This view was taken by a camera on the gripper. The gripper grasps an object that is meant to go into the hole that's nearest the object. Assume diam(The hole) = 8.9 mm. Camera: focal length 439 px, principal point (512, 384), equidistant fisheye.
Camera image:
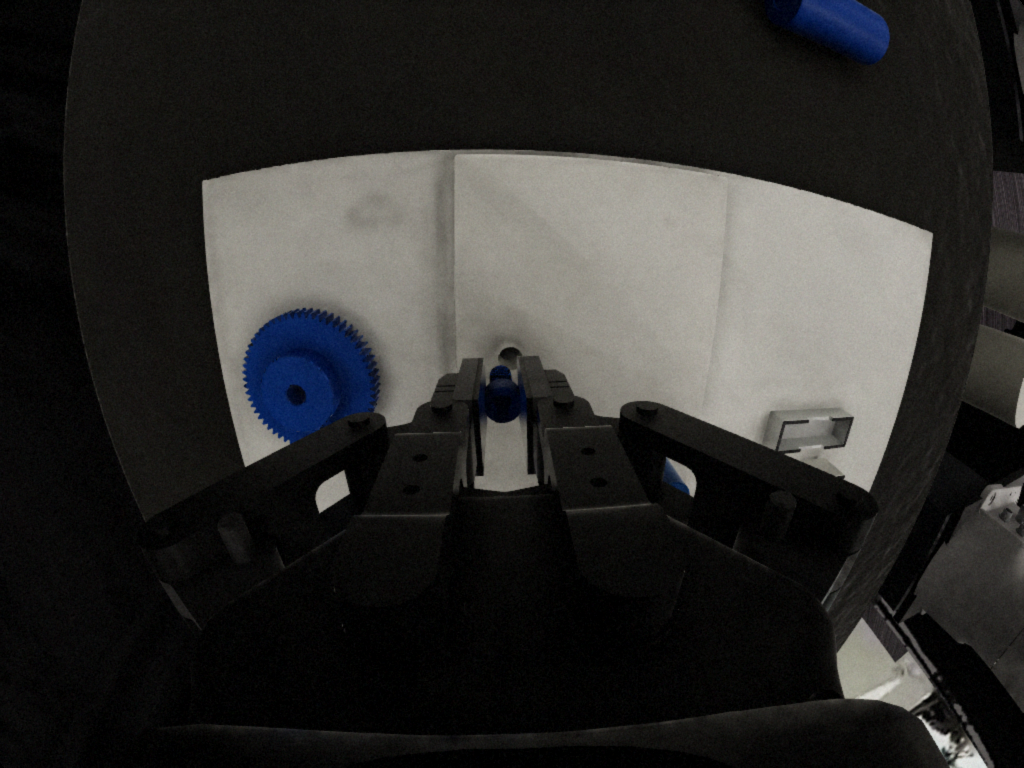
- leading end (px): (500, 375)
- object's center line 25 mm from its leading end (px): (502, 403)
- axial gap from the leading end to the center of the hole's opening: 7.9 mm
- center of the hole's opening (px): (510, 359)
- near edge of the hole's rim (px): (508, 347)
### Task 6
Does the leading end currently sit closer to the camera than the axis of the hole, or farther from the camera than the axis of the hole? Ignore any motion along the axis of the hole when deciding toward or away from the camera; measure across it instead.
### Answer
farther
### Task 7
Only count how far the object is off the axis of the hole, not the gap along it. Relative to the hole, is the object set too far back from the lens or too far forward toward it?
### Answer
Too far back from the lens, 3.0 mm.
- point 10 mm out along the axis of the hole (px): (511, 367)
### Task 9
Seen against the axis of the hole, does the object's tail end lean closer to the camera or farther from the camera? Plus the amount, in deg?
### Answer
farther, 1 deg
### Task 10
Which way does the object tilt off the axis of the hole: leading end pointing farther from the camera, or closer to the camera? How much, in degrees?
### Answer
closer, 1 deg
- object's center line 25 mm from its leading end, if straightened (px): (503, 403)
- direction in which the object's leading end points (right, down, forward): [-0.05, -0.37, 0.93]
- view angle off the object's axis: 21 deg
